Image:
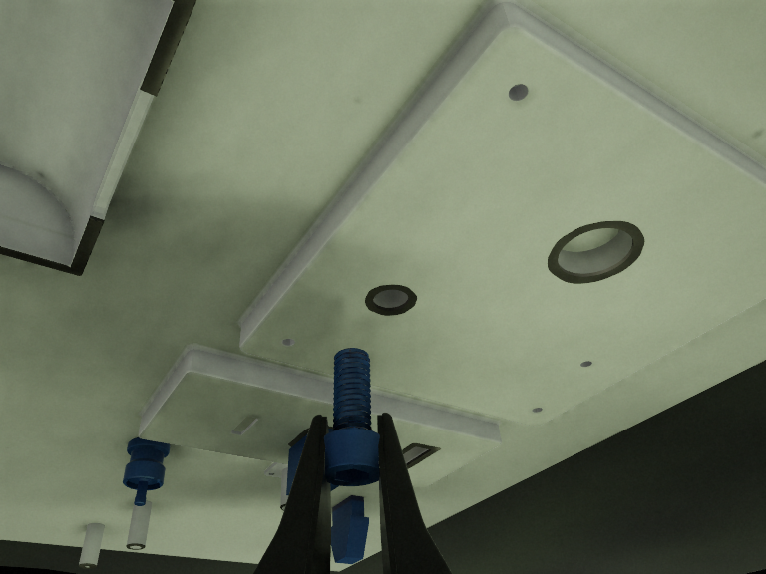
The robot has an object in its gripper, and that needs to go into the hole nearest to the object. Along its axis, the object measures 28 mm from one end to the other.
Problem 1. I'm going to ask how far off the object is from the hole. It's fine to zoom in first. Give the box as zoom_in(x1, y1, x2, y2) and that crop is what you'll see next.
zoom_in(230, 260, 530, 560)
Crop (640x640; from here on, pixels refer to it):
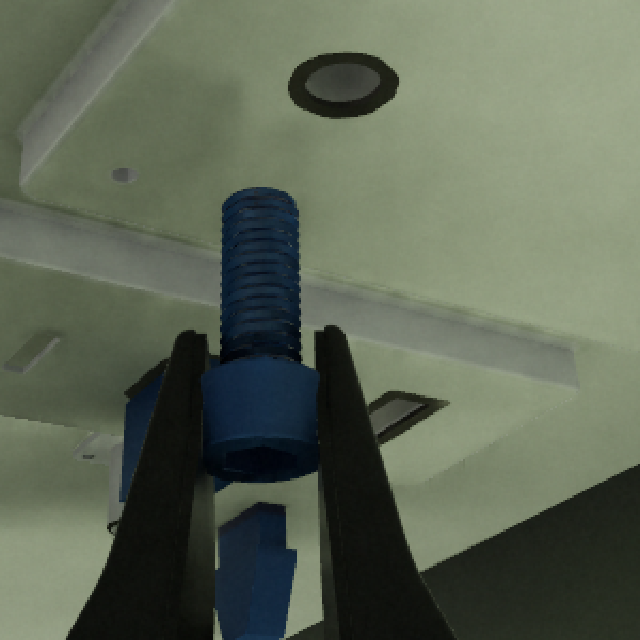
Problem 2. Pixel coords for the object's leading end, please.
(260, 207)
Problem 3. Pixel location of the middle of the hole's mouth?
(343, 86)
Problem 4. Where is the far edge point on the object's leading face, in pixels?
(262, 226)
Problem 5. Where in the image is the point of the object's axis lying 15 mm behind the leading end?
(260, 335)
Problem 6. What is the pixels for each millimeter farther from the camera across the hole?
5.1
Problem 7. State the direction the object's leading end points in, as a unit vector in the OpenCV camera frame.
[-0.03, -0.80, 0.59]
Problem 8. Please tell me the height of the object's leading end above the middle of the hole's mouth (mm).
15.3
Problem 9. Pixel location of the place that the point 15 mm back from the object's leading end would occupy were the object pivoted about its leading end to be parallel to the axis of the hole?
(264, 333)
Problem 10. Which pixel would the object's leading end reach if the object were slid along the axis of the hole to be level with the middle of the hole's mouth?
(256, 93)
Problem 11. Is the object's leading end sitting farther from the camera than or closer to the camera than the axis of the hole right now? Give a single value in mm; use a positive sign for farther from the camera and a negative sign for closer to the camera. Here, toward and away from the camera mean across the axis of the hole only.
0.4
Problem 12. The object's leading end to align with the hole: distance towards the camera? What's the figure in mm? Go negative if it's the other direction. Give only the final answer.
0.4
